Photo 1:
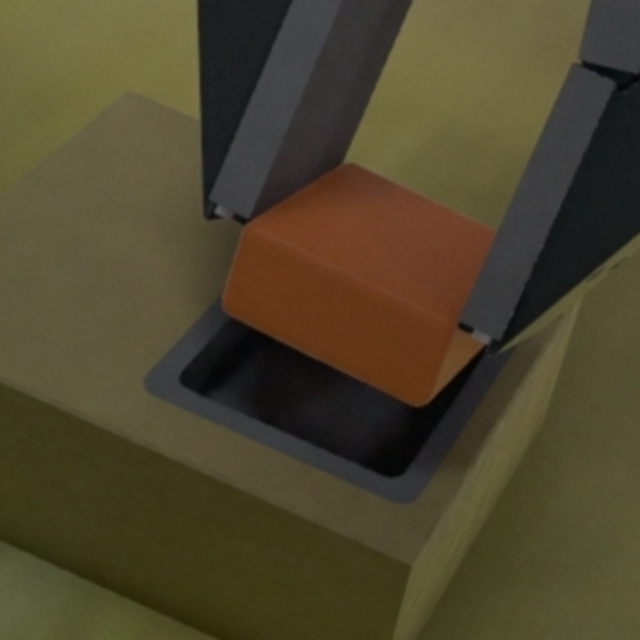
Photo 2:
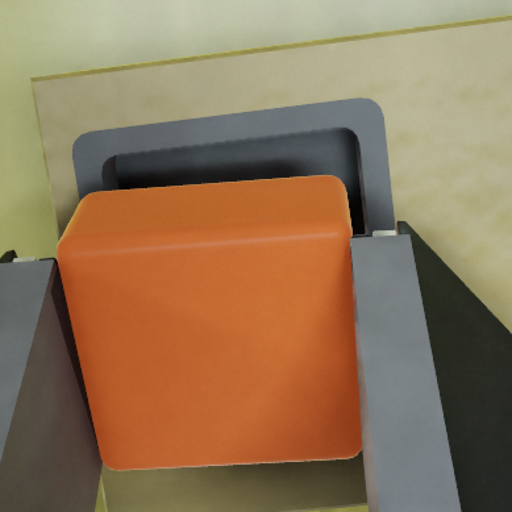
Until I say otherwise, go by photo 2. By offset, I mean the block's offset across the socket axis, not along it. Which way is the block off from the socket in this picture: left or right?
left

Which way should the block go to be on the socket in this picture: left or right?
right

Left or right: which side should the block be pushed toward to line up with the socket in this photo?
right

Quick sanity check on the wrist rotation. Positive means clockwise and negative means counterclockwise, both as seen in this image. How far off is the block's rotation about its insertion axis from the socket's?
2.4°

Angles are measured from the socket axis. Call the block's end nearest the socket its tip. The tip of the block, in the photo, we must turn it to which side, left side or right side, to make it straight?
right

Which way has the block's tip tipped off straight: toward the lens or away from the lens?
Toward the lens, by 13.7°.

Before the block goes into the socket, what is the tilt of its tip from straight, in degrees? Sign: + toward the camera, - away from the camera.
+13.7°

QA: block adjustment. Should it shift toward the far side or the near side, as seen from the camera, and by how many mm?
Near side, 1.7 mm
